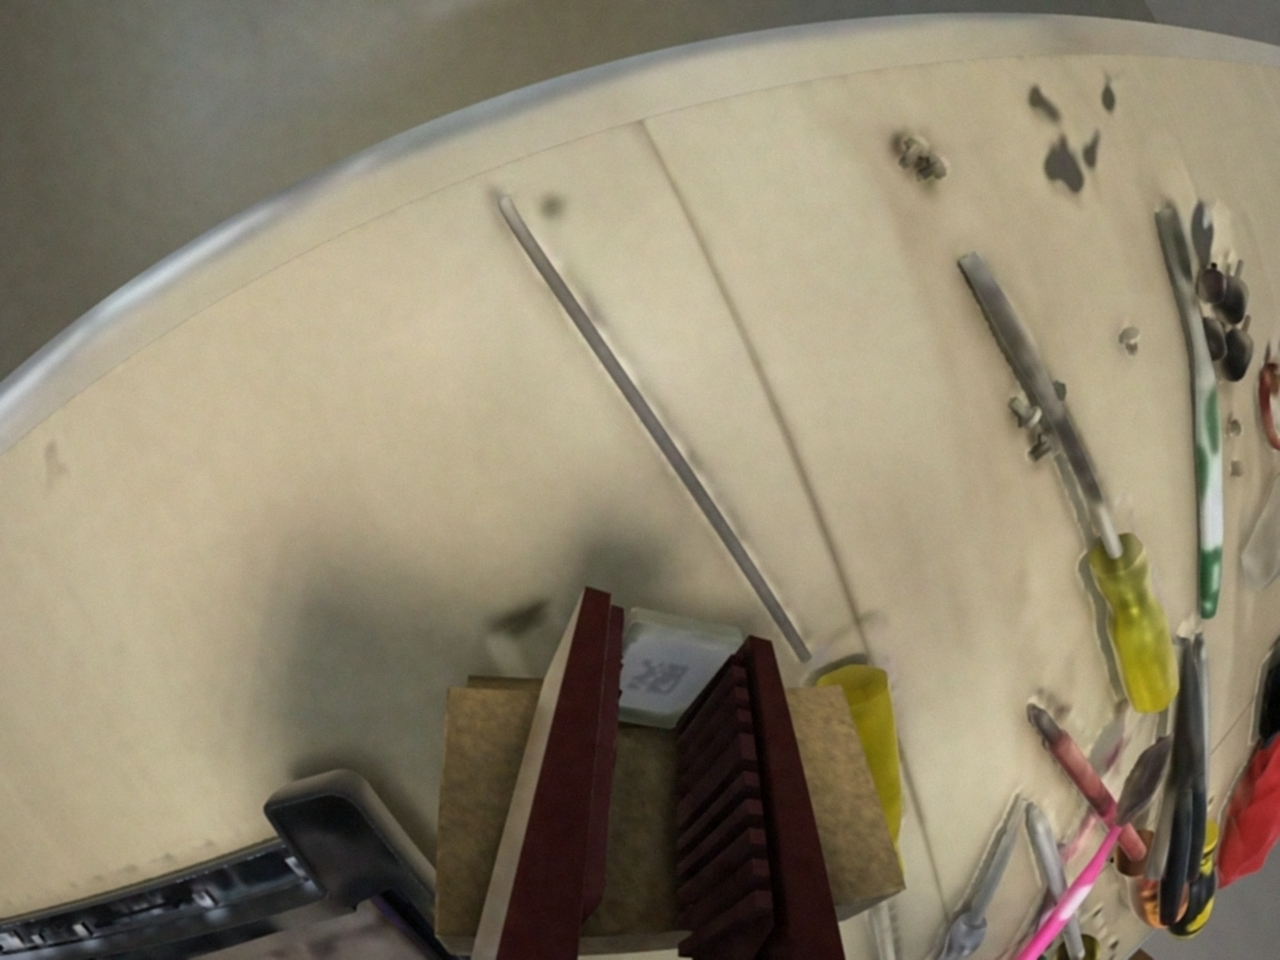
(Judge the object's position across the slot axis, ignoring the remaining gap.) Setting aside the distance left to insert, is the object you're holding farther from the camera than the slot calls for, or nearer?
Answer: Nearer
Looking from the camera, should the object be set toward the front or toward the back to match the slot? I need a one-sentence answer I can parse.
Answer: It should be set toward the back.
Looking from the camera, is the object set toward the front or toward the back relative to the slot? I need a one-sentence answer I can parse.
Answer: It is set toward the front.
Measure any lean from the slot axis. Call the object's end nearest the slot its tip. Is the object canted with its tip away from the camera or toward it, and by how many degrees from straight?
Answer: Tip toward the camera, 5°
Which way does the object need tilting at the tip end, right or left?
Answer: Right
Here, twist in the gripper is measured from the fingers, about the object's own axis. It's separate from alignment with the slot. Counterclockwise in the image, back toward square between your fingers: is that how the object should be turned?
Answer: No
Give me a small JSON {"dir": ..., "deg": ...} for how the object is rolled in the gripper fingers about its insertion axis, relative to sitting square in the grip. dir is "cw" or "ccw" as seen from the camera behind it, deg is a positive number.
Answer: {"dir": "ccw", "deg": 6}
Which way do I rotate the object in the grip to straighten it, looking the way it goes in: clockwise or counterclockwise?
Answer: clockwise
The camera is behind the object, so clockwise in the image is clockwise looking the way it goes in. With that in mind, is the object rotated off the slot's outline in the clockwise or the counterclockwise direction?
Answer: It's rotated off in the clockwise direction.
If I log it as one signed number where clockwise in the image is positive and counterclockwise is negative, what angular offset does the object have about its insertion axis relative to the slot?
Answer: 4°
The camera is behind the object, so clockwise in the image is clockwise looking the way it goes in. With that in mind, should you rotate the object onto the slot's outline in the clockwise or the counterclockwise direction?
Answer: Rotate it in the counterclockwise direction.
